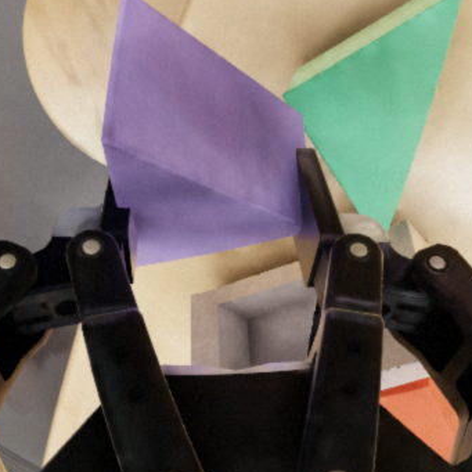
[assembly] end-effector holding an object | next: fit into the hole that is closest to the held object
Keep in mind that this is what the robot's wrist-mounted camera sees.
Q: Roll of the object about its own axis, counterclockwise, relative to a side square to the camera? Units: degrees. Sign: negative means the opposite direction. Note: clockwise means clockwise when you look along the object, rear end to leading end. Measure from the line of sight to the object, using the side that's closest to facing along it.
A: 29

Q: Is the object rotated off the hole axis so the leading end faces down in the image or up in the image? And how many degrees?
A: 11 deg up

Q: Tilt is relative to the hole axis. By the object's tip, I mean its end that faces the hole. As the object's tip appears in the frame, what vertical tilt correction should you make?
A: Tip tilted down

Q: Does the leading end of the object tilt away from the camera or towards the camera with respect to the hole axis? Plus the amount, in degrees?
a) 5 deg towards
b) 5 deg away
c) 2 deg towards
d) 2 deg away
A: b

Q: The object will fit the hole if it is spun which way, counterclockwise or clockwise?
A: counterclockwise

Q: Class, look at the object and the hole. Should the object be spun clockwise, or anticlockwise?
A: anticlockwise
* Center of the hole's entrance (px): [290, 323]
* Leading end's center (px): [212, 198]
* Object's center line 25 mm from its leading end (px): [159, 176]
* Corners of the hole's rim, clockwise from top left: [217, 304], [363, 256], [380, 342], [220, 381]
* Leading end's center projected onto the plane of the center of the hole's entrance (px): [318, 274]
